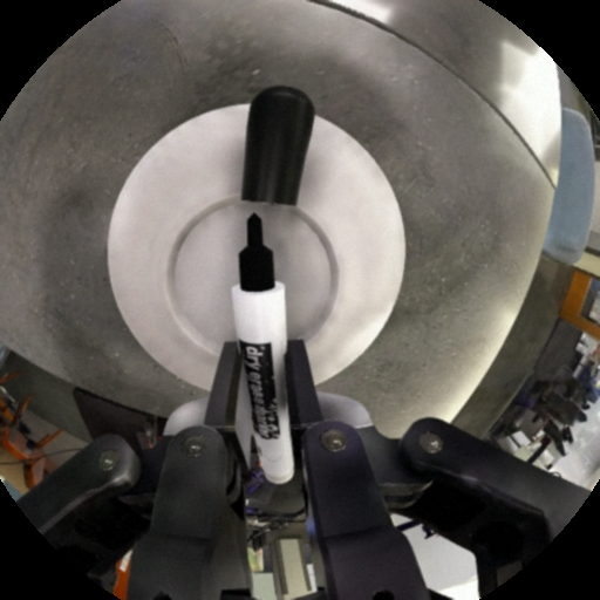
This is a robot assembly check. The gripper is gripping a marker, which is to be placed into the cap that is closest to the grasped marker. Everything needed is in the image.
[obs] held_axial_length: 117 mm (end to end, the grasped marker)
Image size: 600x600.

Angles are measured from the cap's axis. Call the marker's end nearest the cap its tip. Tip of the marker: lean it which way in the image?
Right
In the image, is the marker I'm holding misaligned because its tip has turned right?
No
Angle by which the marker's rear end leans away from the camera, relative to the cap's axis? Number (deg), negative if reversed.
-4
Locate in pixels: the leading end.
(254, 212)
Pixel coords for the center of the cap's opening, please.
(268, 202)
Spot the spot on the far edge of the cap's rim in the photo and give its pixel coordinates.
(268, 202)
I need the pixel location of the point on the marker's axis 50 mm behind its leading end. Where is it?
(265, 370)
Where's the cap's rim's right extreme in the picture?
(286, 204)
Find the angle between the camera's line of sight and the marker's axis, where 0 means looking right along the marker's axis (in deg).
88 degrees
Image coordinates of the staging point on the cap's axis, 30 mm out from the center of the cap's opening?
(259, 299)
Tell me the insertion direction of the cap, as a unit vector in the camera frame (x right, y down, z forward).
[0.14, -0.92, -0.37]
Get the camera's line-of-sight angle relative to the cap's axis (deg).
90 degrees
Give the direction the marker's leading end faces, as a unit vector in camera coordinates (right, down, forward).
[-0.02, -0.94, -0.33]
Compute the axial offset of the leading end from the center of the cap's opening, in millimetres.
3 mm
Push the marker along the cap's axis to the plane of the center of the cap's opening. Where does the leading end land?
(255, 201)
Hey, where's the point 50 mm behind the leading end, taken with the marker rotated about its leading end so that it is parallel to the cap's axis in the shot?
(244, 365)
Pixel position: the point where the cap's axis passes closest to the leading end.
(267, 212)
